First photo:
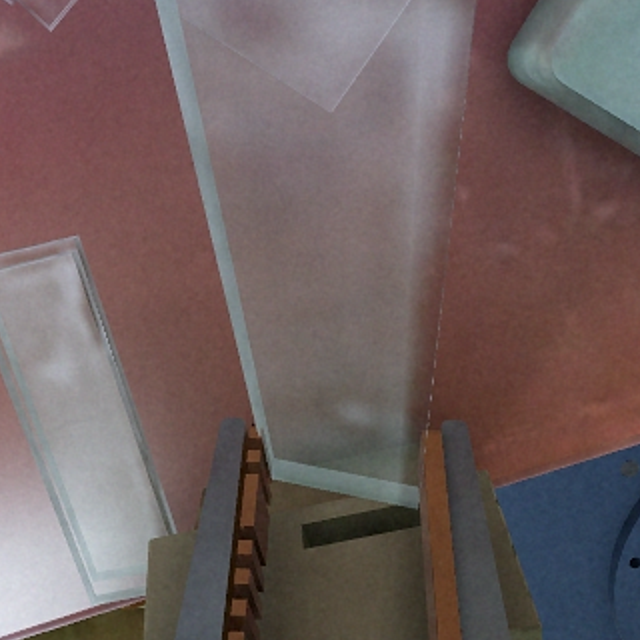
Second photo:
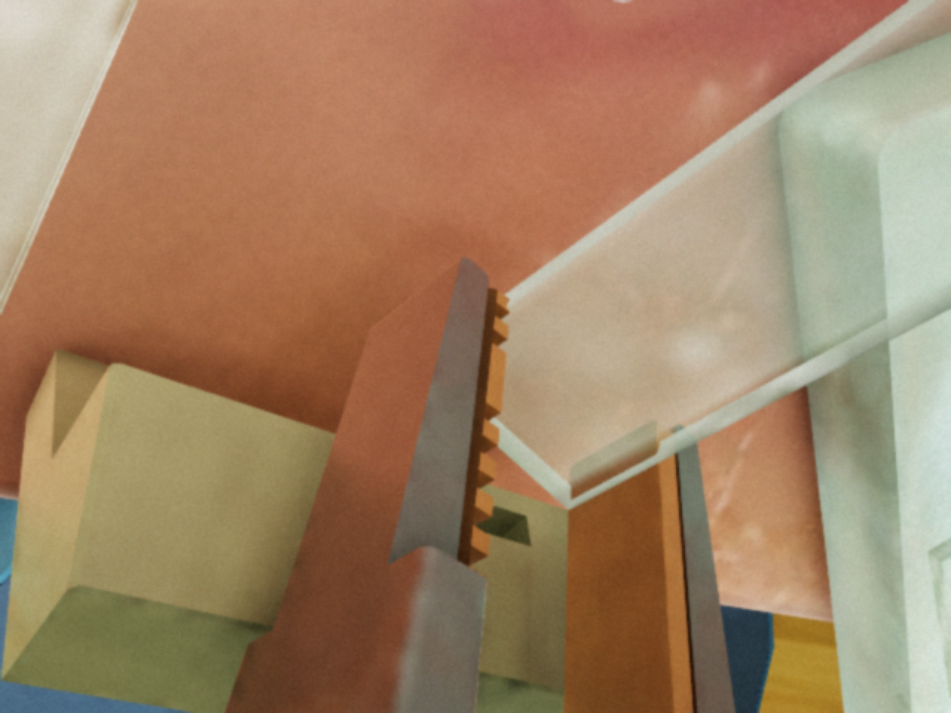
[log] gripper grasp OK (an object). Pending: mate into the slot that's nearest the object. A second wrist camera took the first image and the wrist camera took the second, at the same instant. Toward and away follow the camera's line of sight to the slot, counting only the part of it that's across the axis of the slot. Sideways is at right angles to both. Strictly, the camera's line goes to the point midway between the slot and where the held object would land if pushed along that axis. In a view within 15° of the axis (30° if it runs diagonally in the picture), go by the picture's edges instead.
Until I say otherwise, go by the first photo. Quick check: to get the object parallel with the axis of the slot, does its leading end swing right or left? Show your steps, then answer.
Leading end at (343, 482)
50 mm back along its center line: (328, 294)
If it were straight, that would be at (271, 275)
The difference has a component of 48.0 px right
At about 8.22 px/mm, that's 48.0 / 8.22 = 5.8 mm
Its back end leans asin(5.8 / 50) = 7° that way, so its leading end points left
Answer: right
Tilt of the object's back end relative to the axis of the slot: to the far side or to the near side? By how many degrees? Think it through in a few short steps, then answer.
If it were straight, the object would be seen about 31° from end-on
It's seen about 25° from end-on
Its back end leans 31 - 25 = 6° to the near side, so its leading end points to the far side
Answer: 6 degrees to the near side
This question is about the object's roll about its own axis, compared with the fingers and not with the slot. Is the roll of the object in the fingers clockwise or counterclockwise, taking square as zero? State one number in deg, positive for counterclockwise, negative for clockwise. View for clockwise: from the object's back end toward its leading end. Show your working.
Across its leading end, its midline runs from (271, 468) to (419, 498)
Square in the fingers, that would run from (268, 481) to (420, 484)
So it's rolled about 11° clockwise
Answer: -11
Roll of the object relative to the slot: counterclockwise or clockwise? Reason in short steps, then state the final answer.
Across its leading end, its midline runs from (271, 468) to (419, 498)
Matched to the slot, that would run from (268, 493) to (418, 472)
So it's rolled about 21° clockwise
Answer: clockwise
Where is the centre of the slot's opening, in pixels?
(372, 522)
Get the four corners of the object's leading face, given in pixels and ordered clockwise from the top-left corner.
(274, 458), (421, 487), (418, 509), (268, 478)
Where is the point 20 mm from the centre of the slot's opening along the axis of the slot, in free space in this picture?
(354, 464)
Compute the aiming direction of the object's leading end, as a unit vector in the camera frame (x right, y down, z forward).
[0.10, 0.68, 0.73]
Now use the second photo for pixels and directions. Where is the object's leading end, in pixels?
(497, 433)
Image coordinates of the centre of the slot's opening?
(446, 505)
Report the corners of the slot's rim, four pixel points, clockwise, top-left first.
(354, 461), (526, 516), (531, 546), (354, 493)
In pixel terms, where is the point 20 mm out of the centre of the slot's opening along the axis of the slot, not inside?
(540, 417)
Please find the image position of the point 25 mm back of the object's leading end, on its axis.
(663, 329)
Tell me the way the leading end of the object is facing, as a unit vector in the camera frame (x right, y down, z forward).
[-0.68, 0.48, 0.56]
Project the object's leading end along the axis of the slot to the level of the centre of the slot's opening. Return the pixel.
(428, 500)
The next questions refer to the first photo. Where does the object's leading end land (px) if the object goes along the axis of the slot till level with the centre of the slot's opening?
(358, 525)
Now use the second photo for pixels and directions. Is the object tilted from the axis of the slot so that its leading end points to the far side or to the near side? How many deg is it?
1 degree to the near side
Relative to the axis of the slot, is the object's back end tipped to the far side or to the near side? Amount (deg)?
1 degree to the far side
